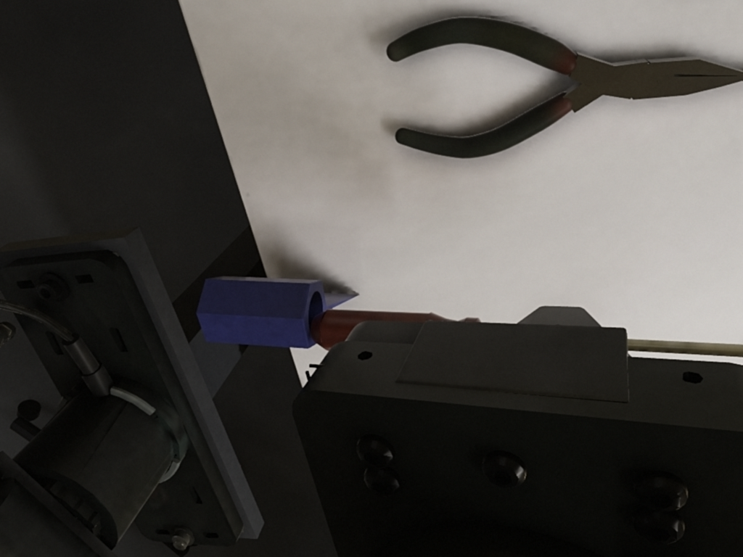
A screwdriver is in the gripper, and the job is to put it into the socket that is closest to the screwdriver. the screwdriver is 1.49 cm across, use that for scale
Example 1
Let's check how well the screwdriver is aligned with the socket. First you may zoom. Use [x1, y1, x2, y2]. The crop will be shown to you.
[250, 230, 400, 380]
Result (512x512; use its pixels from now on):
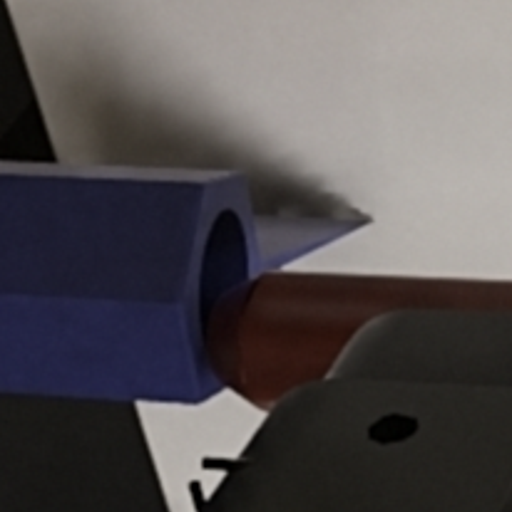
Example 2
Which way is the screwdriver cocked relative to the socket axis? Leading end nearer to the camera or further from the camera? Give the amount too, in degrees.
further, 11 deg
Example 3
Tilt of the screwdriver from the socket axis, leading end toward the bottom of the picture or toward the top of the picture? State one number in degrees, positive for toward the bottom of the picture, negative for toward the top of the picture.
1
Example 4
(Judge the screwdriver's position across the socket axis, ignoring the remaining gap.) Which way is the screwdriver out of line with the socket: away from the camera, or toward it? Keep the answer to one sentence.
It is out of line toward the camera.
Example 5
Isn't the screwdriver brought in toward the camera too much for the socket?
Yes
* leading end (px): (221, 336)
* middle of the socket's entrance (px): (224, 285)
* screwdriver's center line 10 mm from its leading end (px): (307, 341)
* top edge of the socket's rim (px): (229, 208)
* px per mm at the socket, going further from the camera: 3.0
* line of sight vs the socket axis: 72 deg
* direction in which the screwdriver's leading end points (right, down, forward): [-0.92, -0.01, 0.40]
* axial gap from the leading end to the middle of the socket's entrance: 1.0 mm
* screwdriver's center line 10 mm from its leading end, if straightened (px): (314, 342)
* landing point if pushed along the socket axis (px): (212, 336)
